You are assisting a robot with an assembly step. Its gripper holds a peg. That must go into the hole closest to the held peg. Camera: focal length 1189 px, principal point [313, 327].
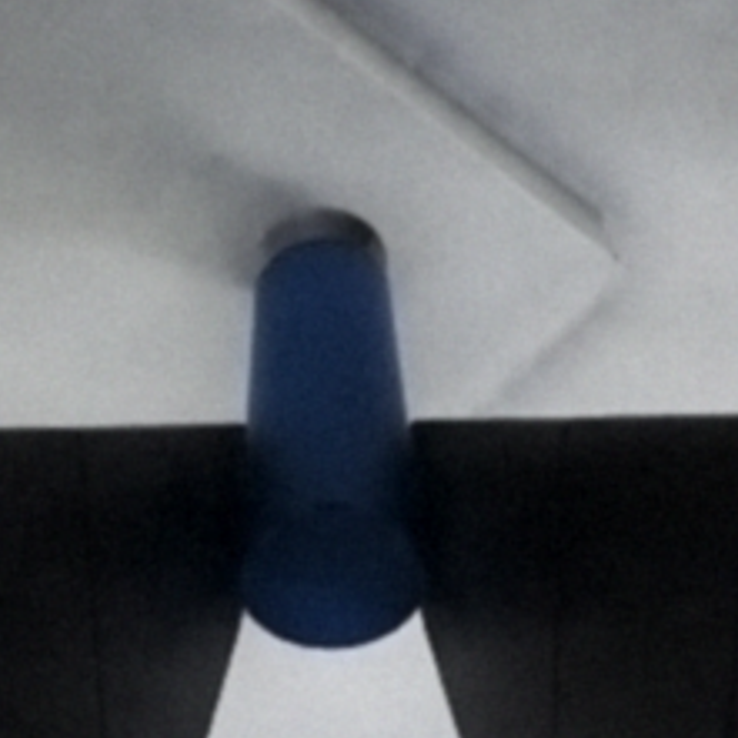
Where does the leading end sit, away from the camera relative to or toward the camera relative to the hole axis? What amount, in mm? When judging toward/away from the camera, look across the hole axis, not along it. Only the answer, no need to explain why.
2 mm toward
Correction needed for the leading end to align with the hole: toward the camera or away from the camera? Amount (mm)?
2 mm away
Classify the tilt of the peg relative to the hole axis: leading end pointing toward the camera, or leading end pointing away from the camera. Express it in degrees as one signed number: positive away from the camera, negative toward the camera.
5
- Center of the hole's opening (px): [319, 267]
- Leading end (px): [322, 298]
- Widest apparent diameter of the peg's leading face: 136 px
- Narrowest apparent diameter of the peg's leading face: 119 px
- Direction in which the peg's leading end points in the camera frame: [-0.01, -0.50, 0.87]
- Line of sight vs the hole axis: 32°
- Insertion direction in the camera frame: [-0.02, -0.58, 0.82]
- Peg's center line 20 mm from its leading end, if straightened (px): [327, 406]
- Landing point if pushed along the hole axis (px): [320, 251]
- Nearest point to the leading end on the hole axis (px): [322, 314]
